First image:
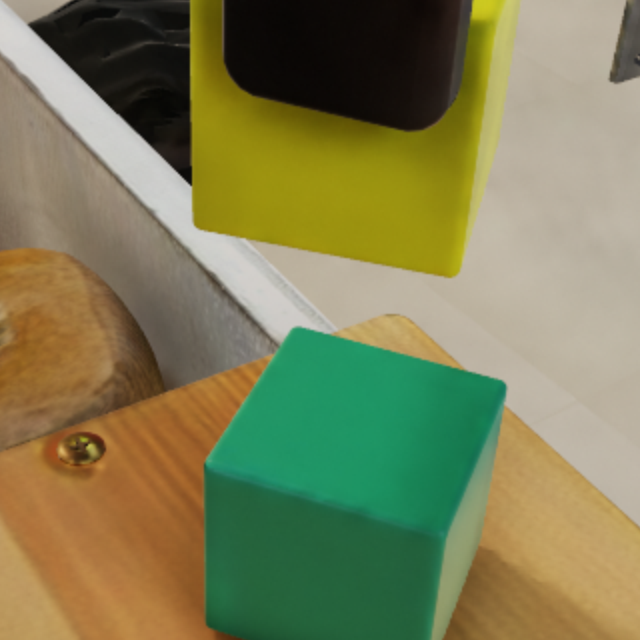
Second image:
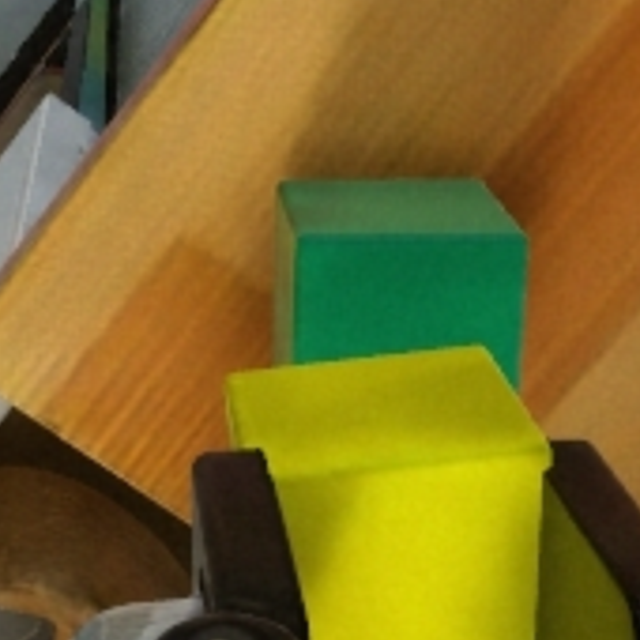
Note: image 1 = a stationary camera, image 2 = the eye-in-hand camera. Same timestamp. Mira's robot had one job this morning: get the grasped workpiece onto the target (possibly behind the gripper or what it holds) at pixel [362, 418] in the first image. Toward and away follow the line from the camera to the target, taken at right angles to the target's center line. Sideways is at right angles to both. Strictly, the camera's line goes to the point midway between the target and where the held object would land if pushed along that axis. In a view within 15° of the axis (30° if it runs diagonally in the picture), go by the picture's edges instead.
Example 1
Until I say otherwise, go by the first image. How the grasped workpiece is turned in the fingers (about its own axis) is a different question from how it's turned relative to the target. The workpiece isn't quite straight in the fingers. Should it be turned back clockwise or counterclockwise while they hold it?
It should be turned back clockwise, 5 degrees.

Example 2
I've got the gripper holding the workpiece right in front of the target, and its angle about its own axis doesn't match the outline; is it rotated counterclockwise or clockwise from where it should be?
It's rotated 6° counterclockwise from where it should be.

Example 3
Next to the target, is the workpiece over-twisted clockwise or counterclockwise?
counterclockwise

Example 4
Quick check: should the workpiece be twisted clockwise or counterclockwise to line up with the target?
clockwise

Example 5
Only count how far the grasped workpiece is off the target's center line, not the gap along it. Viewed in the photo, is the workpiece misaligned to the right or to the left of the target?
Left

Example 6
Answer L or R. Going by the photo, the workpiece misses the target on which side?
L

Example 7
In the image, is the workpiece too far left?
Yes

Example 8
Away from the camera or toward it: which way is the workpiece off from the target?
away

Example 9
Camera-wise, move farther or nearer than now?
Nearer

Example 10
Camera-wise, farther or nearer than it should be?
Farther
